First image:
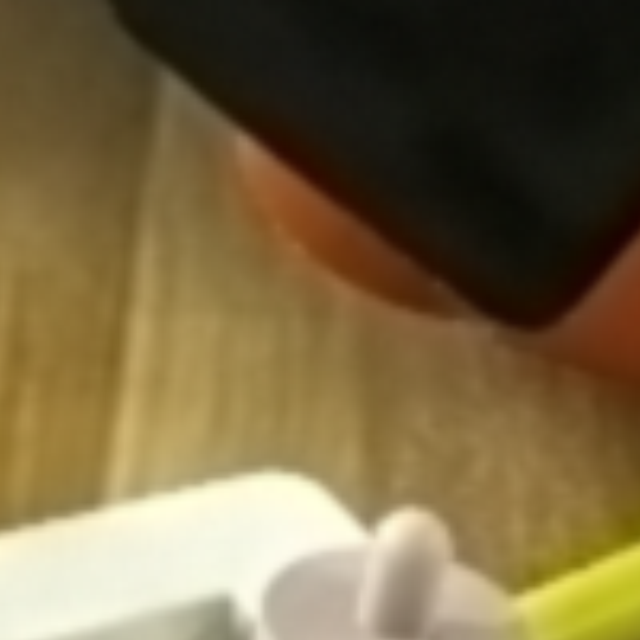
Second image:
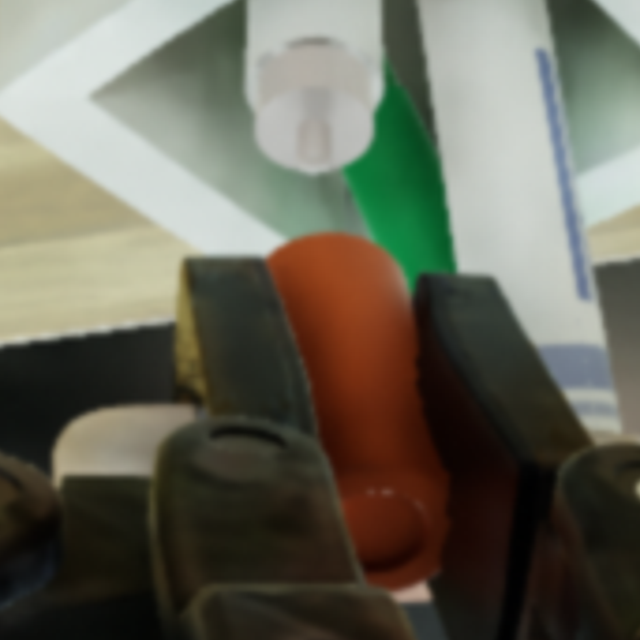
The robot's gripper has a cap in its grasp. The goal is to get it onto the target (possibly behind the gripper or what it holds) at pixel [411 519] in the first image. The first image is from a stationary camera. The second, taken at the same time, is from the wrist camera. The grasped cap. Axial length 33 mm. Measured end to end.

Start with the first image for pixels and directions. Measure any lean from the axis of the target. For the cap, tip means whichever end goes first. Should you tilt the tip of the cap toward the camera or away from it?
toward
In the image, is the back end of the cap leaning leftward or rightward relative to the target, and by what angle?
Rightward, 20°
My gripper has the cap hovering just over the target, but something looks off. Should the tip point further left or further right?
Further right.
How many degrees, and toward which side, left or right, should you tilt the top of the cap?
20 degrees, left
